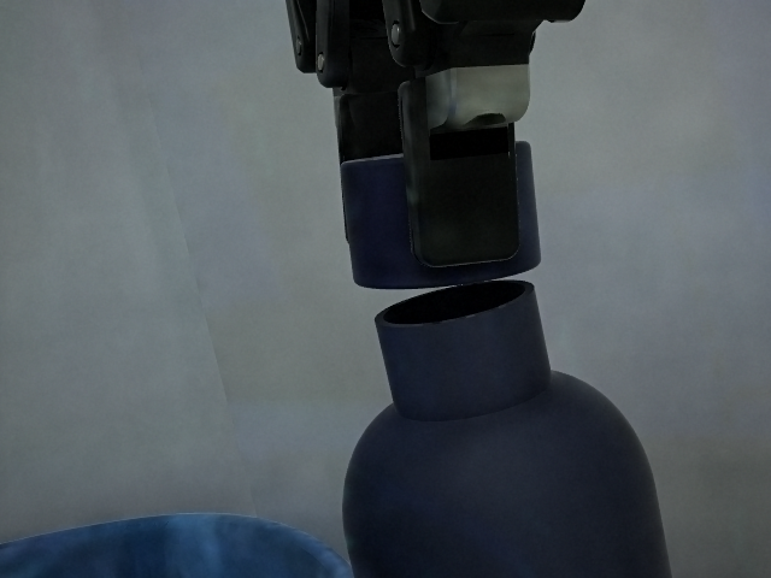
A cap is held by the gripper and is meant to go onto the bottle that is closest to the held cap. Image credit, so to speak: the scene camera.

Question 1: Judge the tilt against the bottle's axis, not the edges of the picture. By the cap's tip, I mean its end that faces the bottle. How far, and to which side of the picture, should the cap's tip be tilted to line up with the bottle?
6° to the right
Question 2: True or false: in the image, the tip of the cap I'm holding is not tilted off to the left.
False
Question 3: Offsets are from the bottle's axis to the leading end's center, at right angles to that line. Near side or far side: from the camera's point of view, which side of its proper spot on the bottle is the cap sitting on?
Far side
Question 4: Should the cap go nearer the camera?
Yes
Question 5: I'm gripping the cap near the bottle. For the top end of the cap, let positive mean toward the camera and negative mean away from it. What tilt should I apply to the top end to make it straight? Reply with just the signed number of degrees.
2
